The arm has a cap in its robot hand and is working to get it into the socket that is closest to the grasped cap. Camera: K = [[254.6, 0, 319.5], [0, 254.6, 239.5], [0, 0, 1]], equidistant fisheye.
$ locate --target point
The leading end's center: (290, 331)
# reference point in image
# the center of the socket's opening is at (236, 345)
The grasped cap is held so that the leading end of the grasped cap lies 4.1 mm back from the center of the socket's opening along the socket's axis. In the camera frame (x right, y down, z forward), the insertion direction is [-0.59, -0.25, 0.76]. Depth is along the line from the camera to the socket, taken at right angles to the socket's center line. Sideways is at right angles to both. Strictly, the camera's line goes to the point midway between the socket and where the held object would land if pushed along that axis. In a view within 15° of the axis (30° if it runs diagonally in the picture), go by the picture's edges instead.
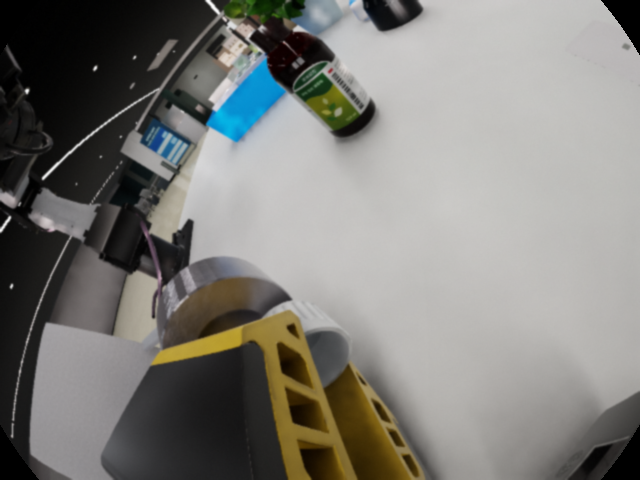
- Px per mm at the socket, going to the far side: 2.1
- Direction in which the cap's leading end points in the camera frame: [-0.47, -0.25, 0.85]
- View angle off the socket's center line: 42°
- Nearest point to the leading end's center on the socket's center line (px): (240, 351)
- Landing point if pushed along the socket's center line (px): (284, 326)
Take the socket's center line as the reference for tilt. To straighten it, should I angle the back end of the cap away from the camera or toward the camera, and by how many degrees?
Away from the camera, 5 degrees
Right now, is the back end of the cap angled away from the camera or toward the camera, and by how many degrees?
Toward the camera, 5 degrees
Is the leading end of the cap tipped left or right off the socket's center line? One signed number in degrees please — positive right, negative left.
7
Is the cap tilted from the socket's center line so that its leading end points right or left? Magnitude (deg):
7° right
